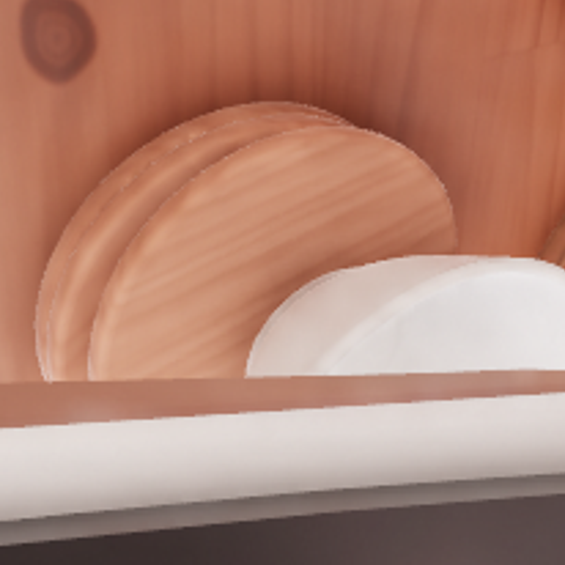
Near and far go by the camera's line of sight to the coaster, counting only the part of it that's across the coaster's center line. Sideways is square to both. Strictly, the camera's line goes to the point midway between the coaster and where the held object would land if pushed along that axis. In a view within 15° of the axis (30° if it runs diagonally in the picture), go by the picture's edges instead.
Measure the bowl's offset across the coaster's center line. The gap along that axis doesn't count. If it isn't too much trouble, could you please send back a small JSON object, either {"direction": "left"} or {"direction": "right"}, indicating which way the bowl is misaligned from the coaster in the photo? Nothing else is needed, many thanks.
{"direction": "right"}
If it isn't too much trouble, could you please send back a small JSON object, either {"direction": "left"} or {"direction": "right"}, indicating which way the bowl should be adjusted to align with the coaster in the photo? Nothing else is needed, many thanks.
{"direction": "left"}
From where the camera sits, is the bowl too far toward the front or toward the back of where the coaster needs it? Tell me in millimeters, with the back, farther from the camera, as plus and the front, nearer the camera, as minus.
+7.3 mm
